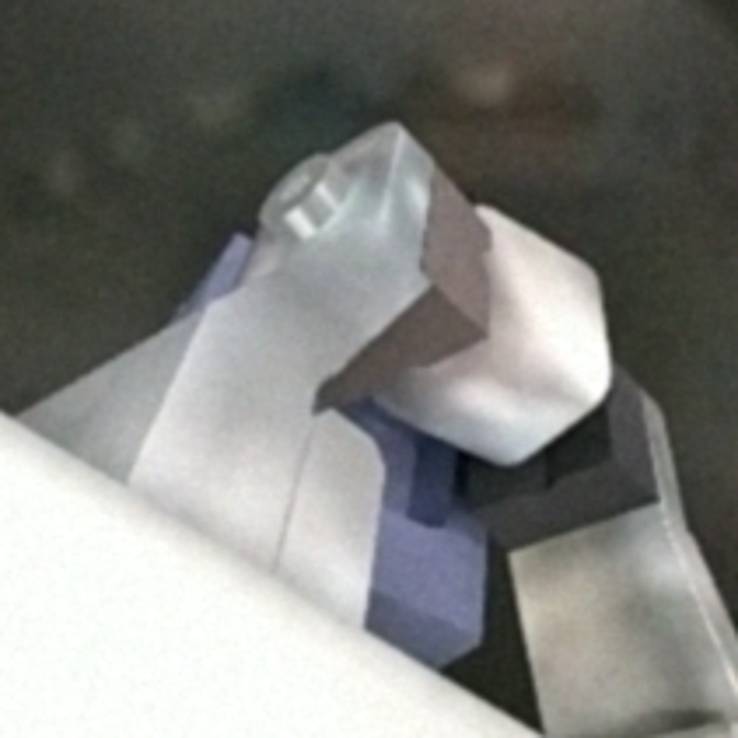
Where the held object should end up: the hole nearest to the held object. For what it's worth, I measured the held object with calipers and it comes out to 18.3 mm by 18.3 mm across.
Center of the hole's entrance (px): [391, 431]
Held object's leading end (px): [442, 377]
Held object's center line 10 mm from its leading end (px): [495, 329]
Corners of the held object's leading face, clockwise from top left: [385, 288], [507, 350], [505, 477], [360, 411]
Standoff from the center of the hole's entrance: 13.4 mm
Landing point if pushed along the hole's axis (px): [379, 437]

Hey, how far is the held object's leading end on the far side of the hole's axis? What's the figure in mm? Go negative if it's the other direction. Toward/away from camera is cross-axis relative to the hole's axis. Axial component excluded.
-2.2

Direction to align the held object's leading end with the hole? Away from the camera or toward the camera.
Away

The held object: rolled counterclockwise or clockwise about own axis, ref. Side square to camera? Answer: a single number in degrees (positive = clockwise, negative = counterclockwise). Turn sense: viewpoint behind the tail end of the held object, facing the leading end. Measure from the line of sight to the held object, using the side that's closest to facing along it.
-33.1

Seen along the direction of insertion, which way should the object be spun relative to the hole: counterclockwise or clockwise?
It should be spun clockwise.

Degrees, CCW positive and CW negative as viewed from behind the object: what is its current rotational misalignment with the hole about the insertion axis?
3.0°
